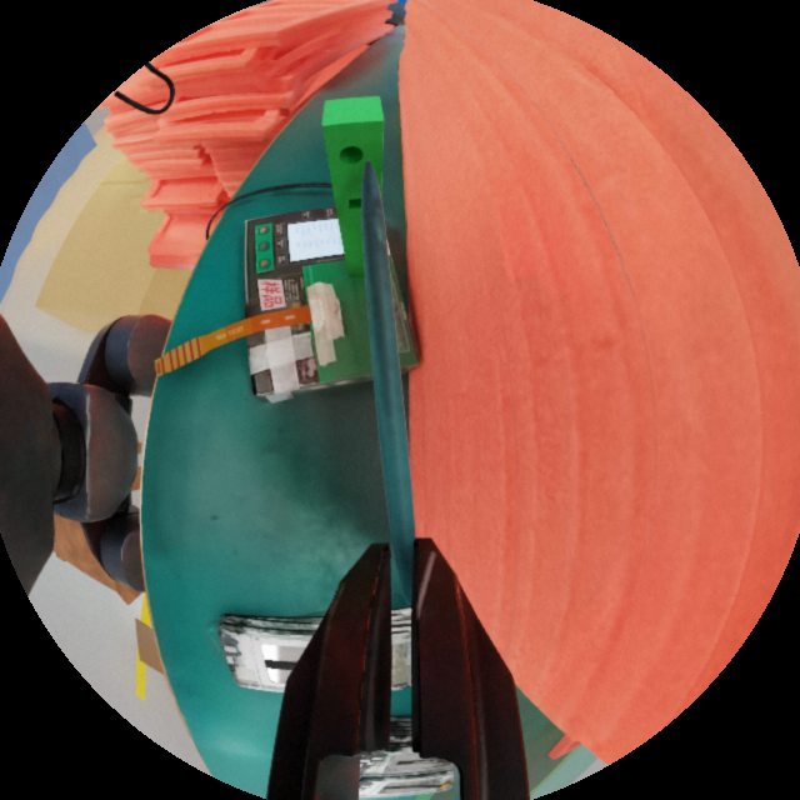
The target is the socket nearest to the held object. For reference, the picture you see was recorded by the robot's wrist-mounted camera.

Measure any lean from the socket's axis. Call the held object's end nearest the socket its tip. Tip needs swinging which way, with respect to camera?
Away from the camera.

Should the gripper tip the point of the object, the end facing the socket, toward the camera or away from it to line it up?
Away from it

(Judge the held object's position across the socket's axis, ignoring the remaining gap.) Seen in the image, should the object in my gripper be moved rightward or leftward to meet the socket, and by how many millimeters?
Leftward, 5 mm
